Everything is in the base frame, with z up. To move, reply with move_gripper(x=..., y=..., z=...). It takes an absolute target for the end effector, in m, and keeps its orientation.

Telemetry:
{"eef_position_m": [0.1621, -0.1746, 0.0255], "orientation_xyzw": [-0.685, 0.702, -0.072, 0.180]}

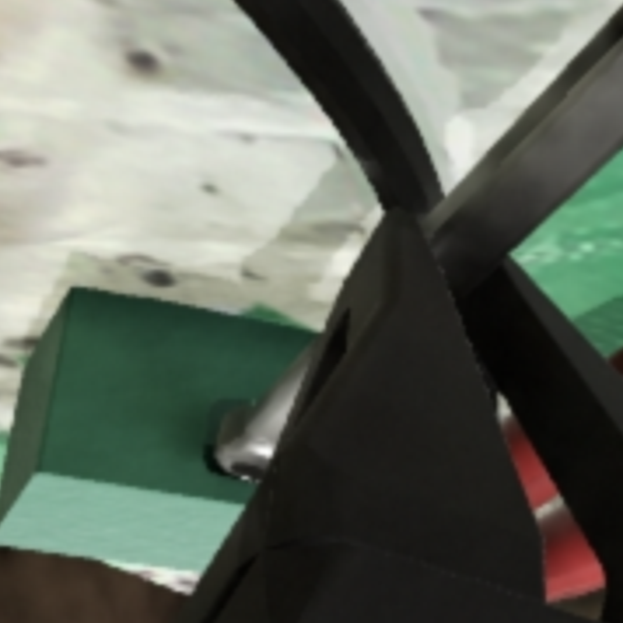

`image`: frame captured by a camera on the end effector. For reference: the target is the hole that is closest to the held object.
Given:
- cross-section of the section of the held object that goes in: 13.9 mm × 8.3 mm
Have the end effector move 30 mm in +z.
move_gripper(x=0.1621, y=-0.1746, z=0.0555)
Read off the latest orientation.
[-0.685, 0.702, -0.072, 0.180]
